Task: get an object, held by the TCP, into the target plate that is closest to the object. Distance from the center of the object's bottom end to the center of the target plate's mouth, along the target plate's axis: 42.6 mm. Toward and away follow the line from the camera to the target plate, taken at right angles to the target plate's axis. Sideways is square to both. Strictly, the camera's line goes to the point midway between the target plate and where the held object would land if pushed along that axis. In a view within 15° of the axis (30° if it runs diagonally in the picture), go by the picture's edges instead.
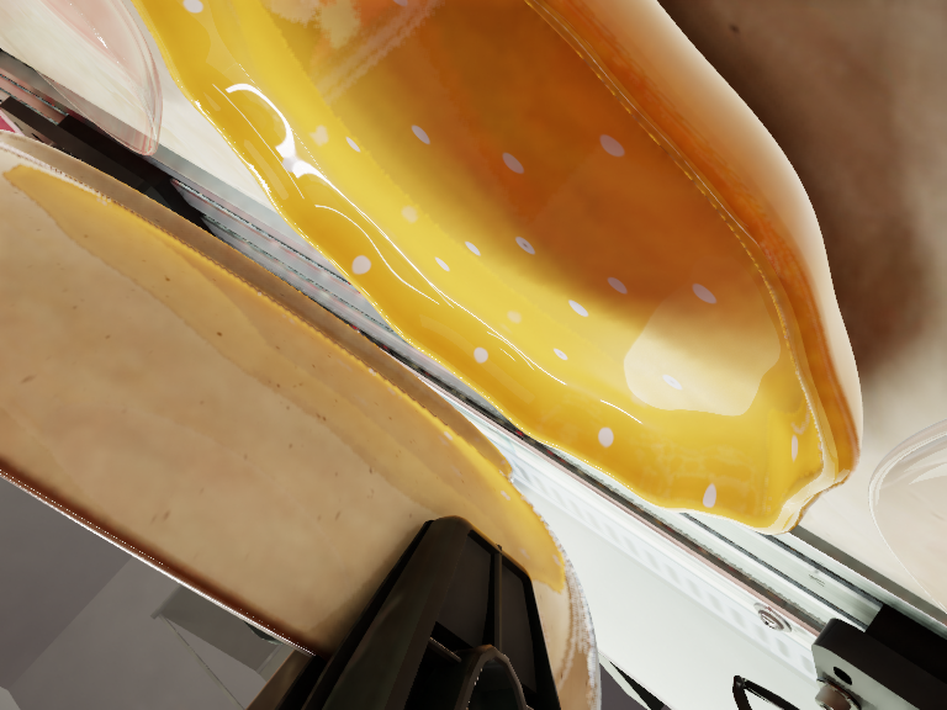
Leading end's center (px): [261, 323]
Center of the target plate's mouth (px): [433, 230]
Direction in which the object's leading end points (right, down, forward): [0.52, -0.83, 0.21]
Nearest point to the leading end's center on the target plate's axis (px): [297, 374]
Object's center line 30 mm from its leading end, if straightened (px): [141, 447]
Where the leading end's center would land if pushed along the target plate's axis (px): [416, 163]

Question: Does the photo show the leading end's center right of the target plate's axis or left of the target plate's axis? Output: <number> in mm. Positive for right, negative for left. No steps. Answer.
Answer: -12

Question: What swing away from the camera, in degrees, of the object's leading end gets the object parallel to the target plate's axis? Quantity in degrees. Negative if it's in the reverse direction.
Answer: 0

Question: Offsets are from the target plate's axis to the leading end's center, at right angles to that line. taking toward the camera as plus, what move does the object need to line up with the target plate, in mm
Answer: -23 mm

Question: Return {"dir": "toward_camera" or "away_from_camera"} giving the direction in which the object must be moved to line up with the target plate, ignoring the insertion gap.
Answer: {"dir": "away_from_camera"}
